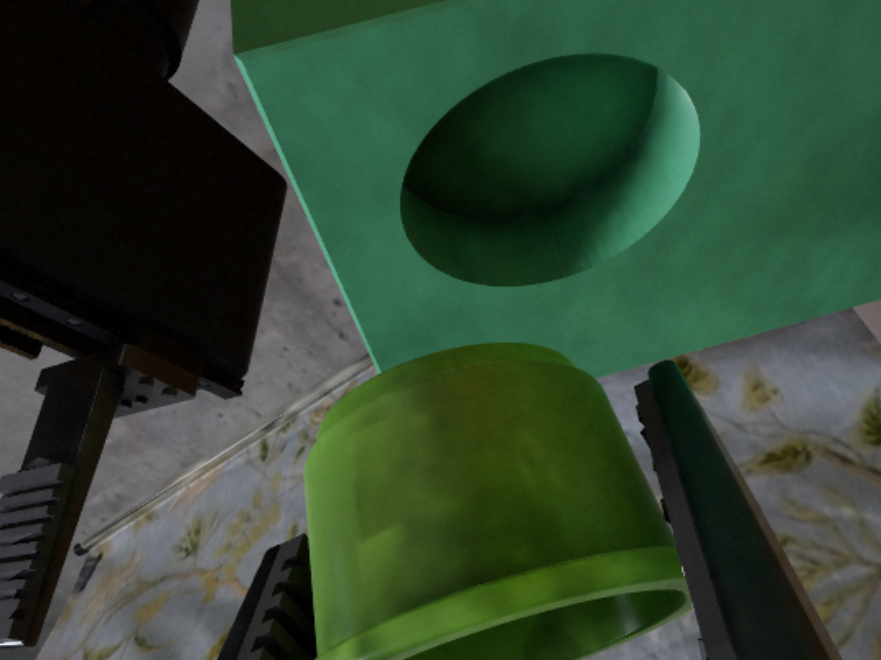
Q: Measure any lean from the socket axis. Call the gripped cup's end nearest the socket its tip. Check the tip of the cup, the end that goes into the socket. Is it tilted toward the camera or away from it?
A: Toward the camera
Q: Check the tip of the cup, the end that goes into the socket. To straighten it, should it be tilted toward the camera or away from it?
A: Away from it
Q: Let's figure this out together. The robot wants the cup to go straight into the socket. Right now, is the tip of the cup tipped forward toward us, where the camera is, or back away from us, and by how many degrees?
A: Forward toward us, 4.0 degrees.
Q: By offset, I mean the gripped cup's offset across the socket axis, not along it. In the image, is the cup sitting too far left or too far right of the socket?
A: Left
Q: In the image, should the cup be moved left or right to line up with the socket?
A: Right
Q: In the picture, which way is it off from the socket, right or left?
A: left
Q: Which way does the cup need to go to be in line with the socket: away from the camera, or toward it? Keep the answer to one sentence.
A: It needs to go toward the camera.
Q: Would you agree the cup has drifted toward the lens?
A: No
